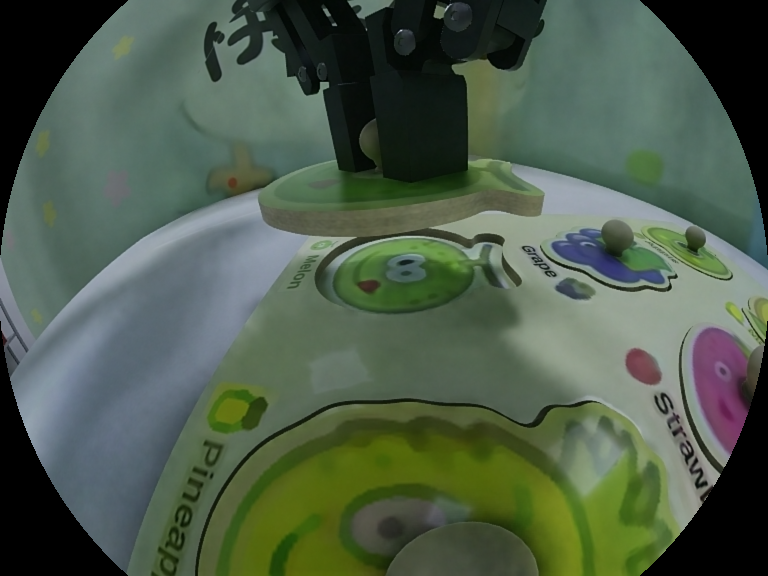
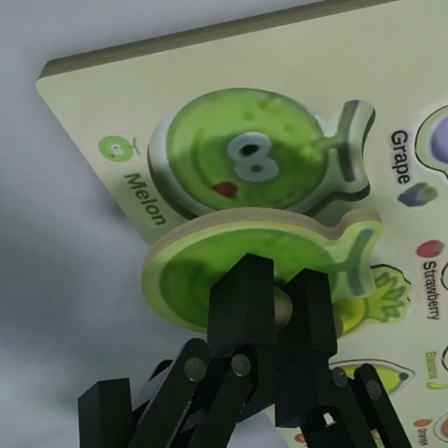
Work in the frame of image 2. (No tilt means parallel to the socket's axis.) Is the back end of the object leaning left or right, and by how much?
Right, 4°
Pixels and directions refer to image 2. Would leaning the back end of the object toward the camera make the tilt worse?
No
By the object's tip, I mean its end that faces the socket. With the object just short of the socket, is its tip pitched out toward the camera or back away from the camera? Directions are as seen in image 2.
Out toward the camera
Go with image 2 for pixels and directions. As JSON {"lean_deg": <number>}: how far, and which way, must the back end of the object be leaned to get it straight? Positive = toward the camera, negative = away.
{"lean_deg": 4}
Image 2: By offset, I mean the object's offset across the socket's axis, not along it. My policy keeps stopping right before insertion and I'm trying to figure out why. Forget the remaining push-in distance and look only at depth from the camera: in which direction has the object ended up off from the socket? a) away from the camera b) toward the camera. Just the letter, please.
a
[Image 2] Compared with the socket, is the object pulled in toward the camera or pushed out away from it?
Pushed out
